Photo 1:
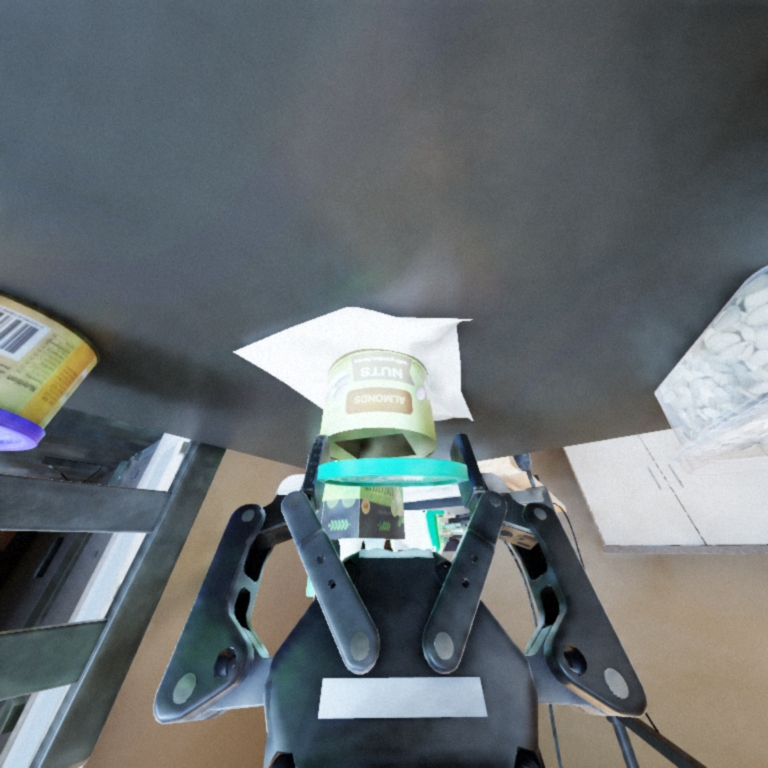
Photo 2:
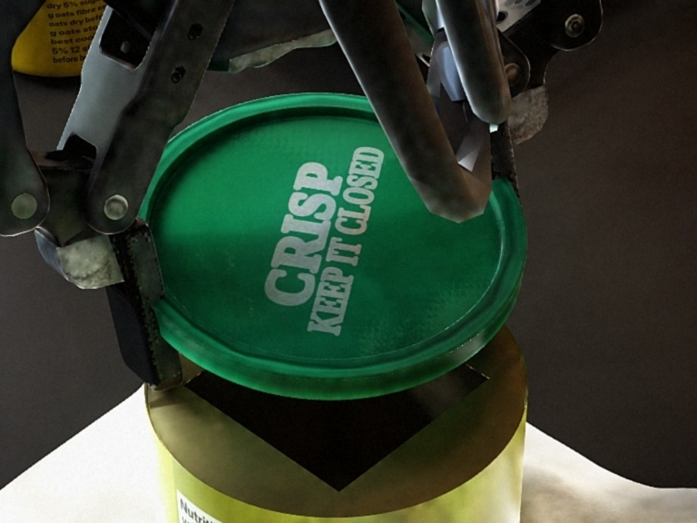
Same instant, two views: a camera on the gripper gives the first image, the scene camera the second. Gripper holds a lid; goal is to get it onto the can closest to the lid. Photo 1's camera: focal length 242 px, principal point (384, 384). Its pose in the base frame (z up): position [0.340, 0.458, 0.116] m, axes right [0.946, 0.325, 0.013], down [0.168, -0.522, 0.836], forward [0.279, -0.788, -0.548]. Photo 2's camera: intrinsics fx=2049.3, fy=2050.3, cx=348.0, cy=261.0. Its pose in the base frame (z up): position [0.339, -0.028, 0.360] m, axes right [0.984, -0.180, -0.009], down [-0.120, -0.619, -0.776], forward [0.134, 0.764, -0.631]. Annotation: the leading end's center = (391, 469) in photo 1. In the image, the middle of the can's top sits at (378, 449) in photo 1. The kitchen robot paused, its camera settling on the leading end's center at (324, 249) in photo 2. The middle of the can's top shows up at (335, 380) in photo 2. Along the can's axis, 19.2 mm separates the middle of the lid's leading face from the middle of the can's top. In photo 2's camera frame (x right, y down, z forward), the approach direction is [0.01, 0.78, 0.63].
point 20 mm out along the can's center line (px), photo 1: (378, 478)
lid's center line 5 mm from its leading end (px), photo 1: (391, 478)
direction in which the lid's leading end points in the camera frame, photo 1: [0.00, -0.90, 0.44]
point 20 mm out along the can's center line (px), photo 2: (334, 310)
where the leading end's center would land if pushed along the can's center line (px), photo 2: (325, 315)
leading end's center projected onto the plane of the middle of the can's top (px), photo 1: (390, 438)
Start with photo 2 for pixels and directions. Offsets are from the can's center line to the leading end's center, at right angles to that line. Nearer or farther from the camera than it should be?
farther
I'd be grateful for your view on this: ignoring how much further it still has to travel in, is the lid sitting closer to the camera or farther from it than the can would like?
farther
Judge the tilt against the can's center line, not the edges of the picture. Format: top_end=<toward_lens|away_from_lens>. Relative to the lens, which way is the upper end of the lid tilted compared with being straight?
top_end=toward_lens
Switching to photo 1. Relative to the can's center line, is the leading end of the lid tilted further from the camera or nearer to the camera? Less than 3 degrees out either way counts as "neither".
nearer
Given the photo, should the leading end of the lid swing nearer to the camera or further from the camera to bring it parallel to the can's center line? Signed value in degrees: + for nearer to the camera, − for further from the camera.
-7
